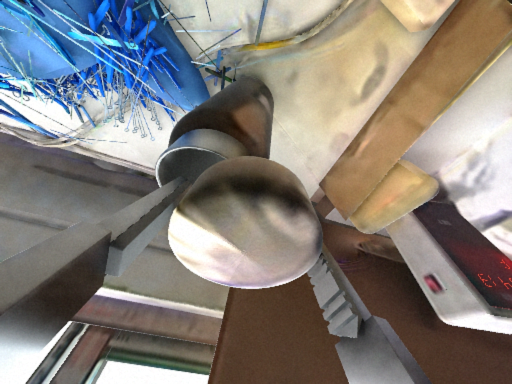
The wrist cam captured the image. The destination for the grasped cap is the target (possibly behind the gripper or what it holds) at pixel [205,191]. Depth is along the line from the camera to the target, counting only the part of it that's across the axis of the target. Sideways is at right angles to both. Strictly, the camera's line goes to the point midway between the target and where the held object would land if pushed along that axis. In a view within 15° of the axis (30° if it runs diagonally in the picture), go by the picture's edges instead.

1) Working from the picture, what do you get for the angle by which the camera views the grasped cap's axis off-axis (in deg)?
41

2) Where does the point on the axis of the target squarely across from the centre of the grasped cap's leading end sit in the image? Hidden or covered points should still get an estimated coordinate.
[200, 199]

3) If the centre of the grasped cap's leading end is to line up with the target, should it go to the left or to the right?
Left

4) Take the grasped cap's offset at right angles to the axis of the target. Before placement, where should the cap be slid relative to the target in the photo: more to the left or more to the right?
It should be slid more to the left.

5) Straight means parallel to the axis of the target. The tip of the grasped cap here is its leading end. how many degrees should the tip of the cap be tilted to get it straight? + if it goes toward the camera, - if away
+10°

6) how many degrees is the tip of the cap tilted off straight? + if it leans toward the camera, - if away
-10°

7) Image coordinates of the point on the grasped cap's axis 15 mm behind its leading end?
[247, 231]

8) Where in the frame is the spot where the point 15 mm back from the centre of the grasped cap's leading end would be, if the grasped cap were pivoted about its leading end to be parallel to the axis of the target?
[245, 234]

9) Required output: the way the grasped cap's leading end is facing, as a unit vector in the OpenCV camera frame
[0.04, -0.54, 0.84]

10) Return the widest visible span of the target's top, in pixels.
105

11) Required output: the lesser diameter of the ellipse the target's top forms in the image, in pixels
68

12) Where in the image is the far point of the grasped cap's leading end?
[233, 246]

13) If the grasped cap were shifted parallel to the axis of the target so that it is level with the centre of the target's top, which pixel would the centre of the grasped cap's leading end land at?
[251, 203]

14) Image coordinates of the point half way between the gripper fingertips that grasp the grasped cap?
[250, 217]

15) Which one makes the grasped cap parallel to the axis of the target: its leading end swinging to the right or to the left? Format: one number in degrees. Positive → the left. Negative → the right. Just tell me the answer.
-1

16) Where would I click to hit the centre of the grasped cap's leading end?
[249, 212]
